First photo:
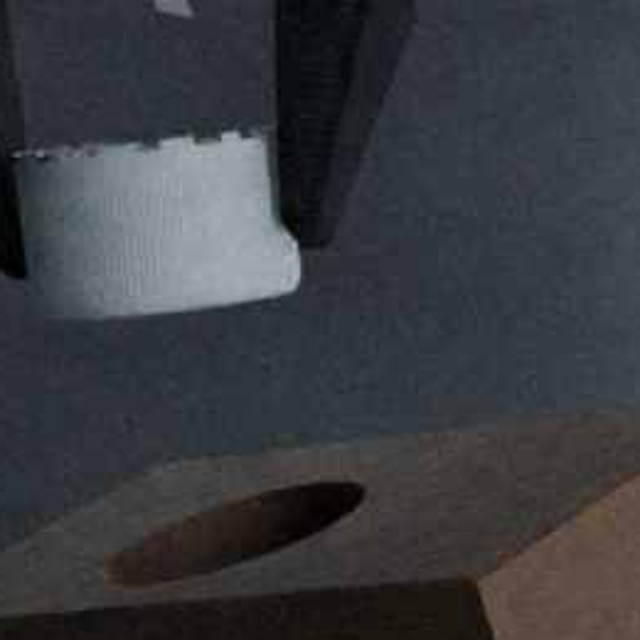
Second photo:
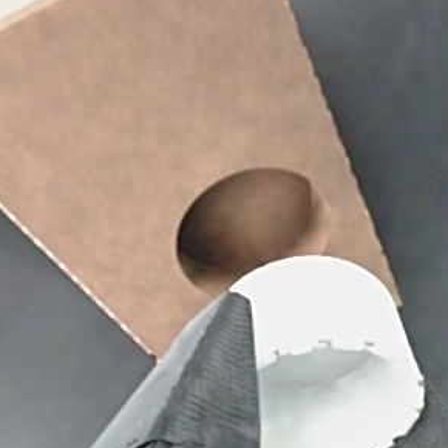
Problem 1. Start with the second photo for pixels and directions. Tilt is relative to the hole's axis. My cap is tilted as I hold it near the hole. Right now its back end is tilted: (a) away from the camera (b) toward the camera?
b

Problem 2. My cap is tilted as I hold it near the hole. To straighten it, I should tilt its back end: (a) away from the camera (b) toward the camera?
a

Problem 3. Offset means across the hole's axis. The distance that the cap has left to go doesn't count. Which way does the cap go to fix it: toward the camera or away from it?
Away from the camera, 1.9 mm.

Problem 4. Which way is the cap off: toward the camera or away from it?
Toward the camera, 1.9 mm.

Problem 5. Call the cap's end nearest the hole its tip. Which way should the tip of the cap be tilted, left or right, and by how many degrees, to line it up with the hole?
Left, 12 degrees

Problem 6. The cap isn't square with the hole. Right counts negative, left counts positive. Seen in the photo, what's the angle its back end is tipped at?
12°
